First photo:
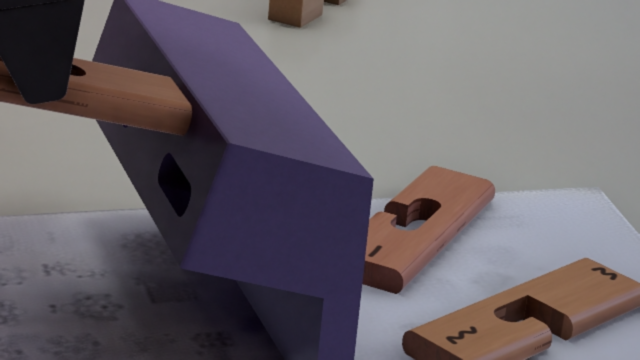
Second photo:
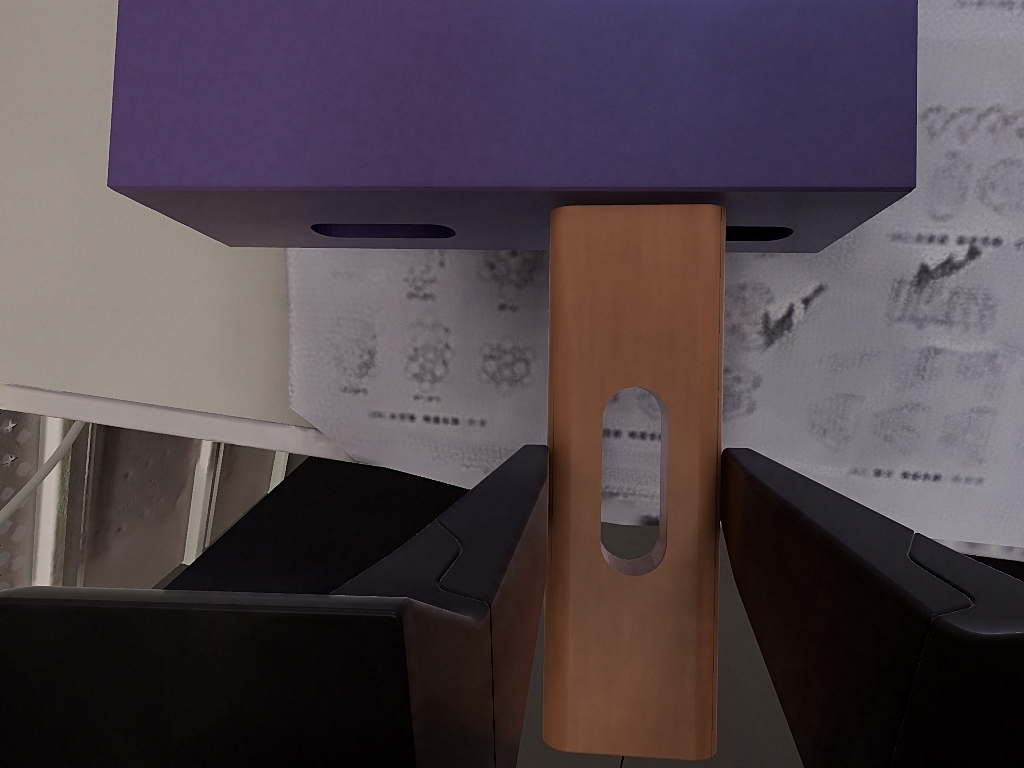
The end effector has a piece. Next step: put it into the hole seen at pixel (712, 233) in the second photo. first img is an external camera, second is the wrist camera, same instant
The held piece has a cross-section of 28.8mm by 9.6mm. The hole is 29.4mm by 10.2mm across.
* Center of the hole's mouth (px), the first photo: (174, 184)
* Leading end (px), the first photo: (175, 105)
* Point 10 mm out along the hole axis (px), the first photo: (142, 176)
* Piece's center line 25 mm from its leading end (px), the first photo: (94, 90)
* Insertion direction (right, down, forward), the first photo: [0.87, 0.21, 0.44]
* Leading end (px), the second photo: (636, 212)
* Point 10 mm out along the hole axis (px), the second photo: (711, 285)
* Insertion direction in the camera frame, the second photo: [0.03, -1.00, 0.04]
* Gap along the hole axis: 1.5 mm
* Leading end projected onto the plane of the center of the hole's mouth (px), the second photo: (636, 203)
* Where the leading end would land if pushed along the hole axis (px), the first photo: (180, 107)

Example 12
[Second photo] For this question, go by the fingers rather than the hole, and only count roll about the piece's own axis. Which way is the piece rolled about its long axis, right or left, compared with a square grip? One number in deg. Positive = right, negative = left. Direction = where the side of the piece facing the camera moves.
-2

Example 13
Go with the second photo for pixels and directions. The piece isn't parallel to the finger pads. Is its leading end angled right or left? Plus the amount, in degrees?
0 deg

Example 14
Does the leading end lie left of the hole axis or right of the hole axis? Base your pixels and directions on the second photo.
Left

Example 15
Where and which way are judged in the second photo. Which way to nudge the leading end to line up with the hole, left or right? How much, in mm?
13.3 mm right

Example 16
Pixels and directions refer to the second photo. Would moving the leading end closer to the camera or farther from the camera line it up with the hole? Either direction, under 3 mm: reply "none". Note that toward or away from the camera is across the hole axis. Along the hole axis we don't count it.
Farther

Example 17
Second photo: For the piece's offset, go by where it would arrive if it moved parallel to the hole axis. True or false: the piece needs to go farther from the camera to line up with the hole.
True

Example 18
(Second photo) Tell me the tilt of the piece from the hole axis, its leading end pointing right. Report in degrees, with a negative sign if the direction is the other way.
0

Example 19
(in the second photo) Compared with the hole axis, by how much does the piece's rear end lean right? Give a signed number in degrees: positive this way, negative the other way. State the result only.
0

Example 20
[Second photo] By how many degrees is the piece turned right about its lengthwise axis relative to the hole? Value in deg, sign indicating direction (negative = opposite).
0

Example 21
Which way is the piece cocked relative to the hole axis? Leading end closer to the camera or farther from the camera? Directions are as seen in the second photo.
Closer

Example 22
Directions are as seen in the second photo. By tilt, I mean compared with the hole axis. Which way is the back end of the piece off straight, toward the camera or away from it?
Away from the camera, by 3°.

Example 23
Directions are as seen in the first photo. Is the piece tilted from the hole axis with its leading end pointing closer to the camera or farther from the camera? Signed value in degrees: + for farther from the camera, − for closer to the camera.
0
